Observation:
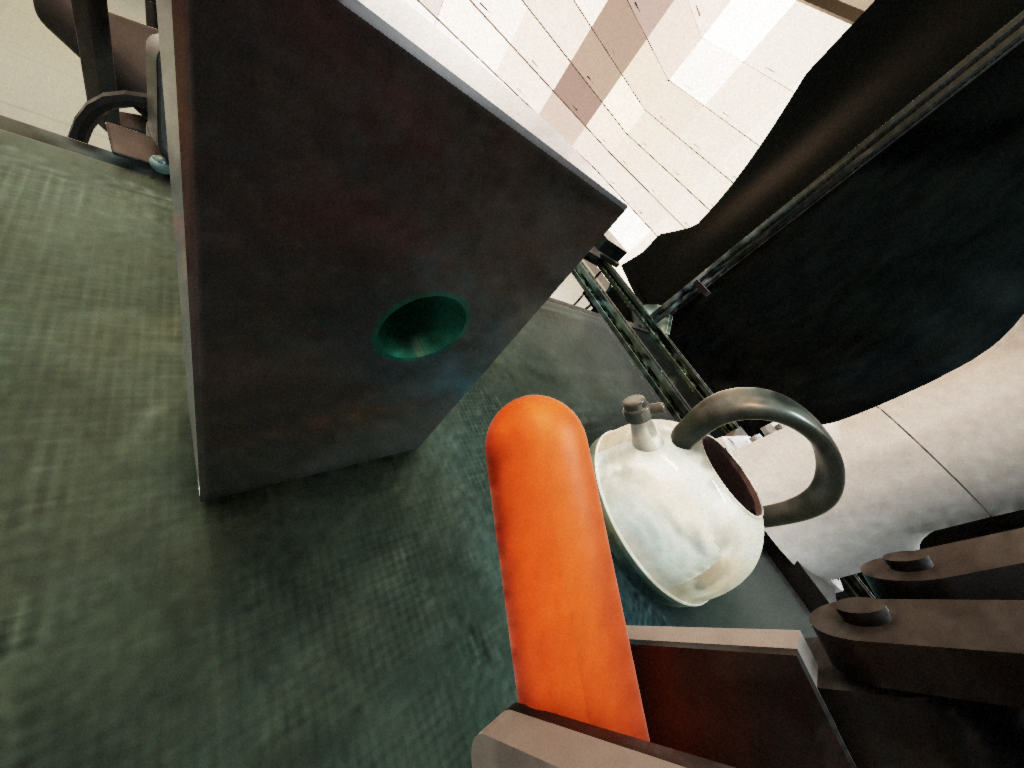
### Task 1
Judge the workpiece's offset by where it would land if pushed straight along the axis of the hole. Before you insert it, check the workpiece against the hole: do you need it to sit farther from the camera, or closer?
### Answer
Farther
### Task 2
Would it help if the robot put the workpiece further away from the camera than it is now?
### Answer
Yes
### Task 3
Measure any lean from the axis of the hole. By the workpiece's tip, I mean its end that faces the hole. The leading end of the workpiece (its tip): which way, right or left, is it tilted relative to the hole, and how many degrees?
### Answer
Right, 19.1°
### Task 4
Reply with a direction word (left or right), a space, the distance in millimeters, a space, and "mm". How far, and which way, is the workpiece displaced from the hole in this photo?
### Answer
right 13.2 mm
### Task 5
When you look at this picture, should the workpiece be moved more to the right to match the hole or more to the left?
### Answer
left
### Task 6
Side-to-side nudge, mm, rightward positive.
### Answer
-13.2 mm
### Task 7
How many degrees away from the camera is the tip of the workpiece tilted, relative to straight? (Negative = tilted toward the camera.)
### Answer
-7.4°
